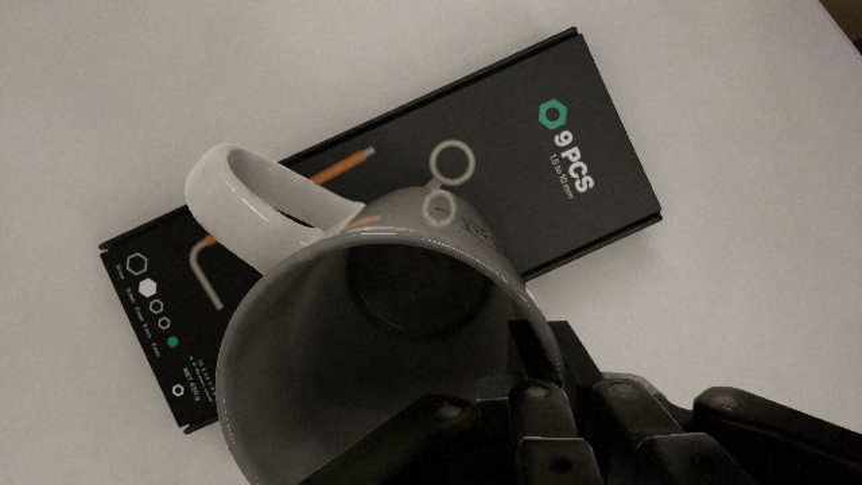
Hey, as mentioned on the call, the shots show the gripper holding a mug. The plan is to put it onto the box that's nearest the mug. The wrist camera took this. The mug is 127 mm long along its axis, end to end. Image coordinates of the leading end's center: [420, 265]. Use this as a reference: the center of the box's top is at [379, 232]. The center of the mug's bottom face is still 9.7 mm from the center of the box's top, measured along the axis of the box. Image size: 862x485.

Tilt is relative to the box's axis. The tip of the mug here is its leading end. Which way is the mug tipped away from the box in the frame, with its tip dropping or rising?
rising

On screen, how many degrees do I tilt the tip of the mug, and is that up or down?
12°, down

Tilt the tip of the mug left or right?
Left

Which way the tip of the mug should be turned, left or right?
It should be turned to the left.

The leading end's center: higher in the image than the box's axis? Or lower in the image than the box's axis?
lower

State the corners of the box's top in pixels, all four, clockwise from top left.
[96, 253], [582, 31], [663, 211], [178, 430]

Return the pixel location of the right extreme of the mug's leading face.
[500, 265]

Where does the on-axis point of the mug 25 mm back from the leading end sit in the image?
[417, 281]

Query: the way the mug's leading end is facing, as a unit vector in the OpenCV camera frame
[0.04, -0.22, 0.97]

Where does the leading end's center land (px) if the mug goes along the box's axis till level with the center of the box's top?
[421, 263]

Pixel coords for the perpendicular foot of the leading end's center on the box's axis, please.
[377, 232]
